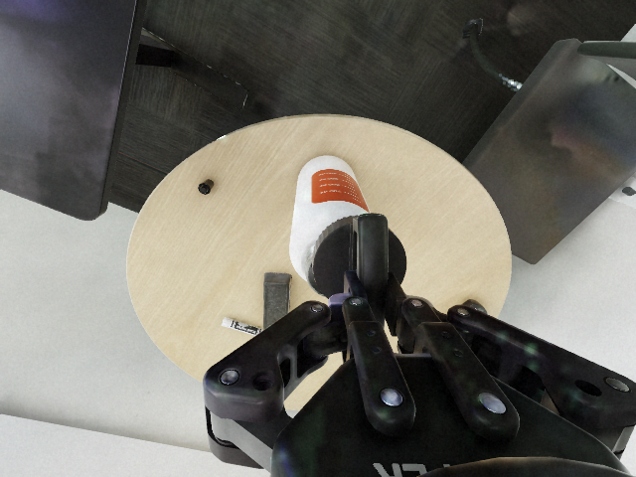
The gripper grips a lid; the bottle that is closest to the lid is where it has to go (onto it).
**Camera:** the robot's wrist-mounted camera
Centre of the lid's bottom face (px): [355, 257]
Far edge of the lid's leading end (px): [362, 295]
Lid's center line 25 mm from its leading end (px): [360, 270]
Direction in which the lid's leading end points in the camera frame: [-0.02, -0.29, 0.96]
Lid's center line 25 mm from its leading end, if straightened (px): [360, 277]
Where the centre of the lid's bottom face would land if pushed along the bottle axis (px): [353, 251]
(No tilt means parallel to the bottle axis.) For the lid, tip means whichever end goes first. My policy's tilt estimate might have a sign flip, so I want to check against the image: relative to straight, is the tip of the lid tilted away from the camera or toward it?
The tip is tilted away from the camera.
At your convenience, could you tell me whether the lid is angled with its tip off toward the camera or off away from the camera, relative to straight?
Away
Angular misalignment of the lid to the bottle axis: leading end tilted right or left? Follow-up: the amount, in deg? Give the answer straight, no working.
3° left
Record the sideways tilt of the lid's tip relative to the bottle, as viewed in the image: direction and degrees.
Left, 3°
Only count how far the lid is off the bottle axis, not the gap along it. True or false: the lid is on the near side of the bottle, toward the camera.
True
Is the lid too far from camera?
No
